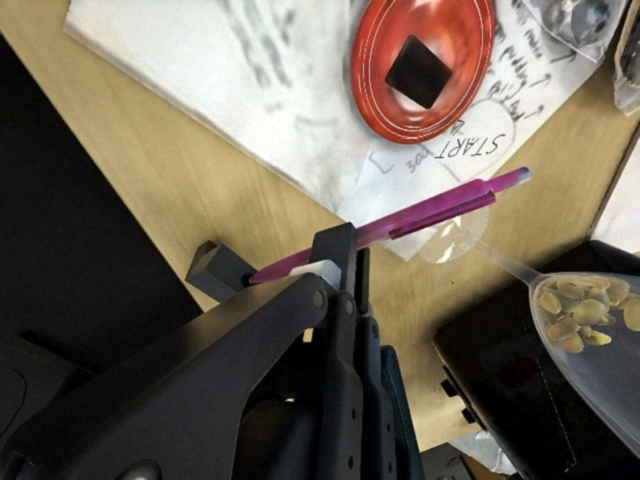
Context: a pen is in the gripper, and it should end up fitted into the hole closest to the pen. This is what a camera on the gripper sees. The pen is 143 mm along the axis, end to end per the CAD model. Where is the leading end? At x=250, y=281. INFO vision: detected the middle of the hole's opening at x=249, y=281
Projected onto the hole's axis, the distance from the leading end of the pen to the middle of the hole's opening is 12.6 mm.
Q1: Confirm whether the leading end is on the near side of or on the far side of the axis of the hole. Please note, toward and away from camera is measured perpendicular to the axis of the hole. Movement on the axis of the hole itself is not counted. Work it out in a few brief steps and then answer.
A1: Leading end at x=250, y=281, hole at x=249, y=281
Gap along the axis ≈ 12.6 mm
Pushed straight in, it lands at x=239, y=285
Its miss has a component of 10.9 px to the near side
Scale that way ≈ 1.33 px/mm
Offset = 10.9 / 1.33 = 8.2 mm
=> Near side

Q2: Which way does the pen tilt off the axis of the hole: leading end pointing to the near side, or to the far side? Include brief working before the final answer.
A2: If it were straight, the pen would be seen about 36° from end-on
It's seen about 48° from end-on
Its back end leans 48 - 36 = 12° to the far side, so its leading end points to the near side
=> Near side
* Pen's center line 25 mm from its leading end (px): x=282, y=269
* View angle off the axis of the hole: 35°
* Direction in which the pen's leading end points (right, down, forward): [-0.85, 0.35, 0.40]
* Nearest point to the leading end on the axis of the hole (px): x=260, y=277
